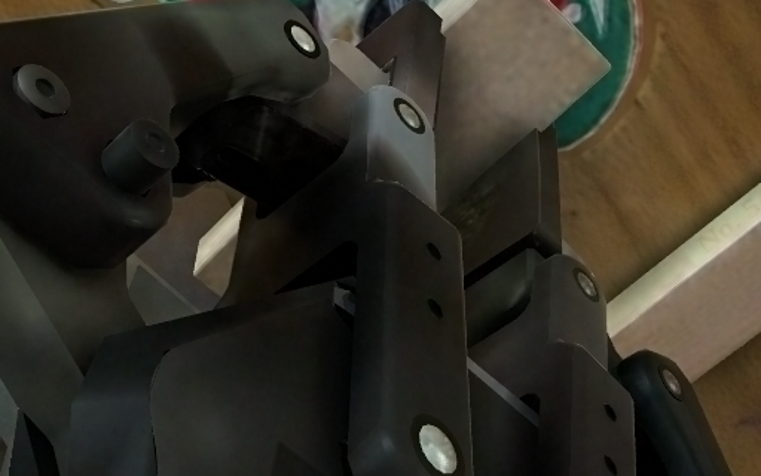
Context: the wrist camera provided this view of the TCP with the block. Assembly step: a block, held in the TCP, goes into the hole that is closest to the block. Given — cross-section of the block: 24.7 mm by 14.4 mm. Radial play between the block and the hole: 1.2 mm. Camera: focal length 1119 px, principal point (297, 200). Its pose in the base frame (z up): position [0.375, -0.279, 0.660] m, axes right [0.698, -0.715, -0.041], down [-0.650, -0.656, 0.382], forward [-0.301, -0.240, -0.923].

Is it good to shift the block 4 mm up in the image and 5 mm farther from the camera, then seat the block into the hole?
Not yet. Twist the block 3° clockwise, as seen from its back end. Then make that move, and slide it straight in.
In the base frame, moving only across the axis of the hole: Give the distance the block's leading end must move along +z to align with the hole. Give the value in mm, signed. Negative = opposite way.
-6
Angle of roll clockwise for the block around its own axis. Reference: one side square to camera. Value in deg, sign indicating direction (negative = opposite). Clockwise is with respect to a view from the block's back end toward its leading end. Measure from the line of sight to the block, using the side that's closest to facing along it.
-18
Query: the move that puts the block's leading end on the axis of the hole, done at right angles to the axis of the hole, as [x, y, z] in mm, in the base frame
[0.0, 2.2, -5.7]
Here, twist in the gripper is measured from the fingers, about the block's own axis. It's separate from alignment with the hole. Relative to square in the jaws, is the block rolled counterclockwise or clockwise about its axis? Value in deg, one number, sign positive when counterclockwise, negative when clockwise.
-2
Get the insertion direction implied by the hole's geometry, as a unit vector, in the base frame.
[-1.00, 0.00, 0.00]
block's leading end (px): (244, 299)
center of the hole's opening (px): (183, 328)
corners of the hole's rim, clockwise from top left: (138, 263), (239, 350), (231, 395), (122, 303)
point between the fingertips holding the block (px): (444, 98)
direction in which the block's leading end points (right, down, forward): [-0.69, 0.67, 0.28]
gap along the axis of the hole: 16 mm
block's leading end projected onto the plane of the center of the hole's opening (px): (188, 350)
